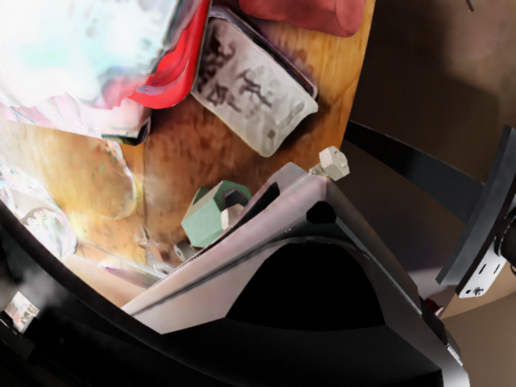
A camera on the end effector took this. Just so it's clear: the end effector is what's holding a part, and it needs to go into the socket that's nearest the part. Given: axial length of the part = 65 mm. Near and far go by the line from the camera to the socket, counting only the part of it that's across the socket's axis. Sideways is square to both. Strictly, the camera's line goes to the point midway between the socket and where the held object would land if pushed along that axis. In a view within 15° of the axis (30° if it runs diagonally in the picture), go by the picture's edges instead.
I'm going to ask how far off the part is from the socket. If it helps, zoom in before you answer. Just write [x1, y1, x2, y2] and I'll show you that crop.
[180, 180, 300, 300]
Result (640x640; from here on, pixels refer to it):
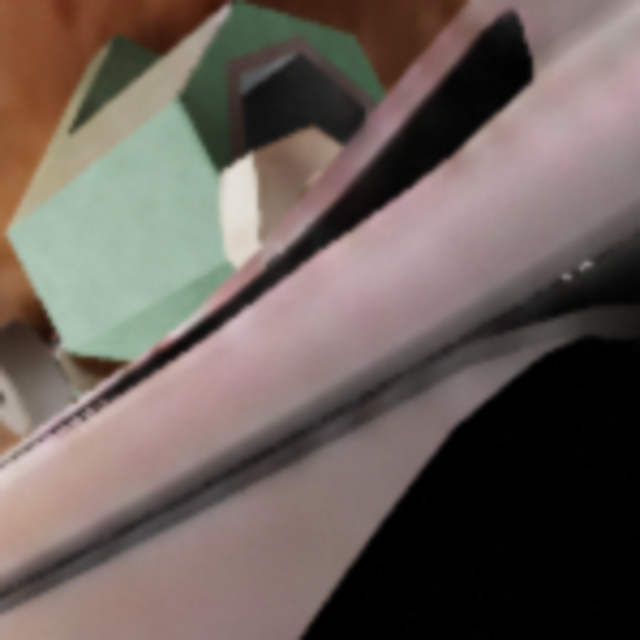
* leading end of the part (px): (285, 230)
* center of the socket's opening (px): (307, 131)
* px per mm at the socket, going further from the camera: 6.9
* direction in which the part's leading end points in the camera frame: [-0.64, 0.42, 0.64]
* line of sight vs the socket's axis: 45°
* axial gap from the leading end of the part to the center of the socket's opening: 2.0 mm
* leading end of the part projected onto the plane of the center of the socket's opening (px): (273, 237)
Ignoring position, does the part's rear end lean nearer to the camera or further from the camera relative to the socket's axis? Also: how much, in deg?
0°
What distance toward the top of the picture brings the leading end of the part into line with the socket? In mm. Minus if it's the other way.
+7.1
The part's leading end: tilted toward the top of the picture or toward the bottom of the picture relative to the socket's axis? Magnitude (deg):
0°
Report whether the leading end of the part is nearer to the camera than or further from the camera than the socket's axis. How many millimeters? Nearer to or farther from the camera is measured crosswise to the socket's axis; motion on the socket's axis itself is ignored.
nearer, 11.6 mm
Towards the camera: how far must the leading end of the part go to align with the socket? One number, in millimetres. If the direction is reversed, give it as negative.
-11.6
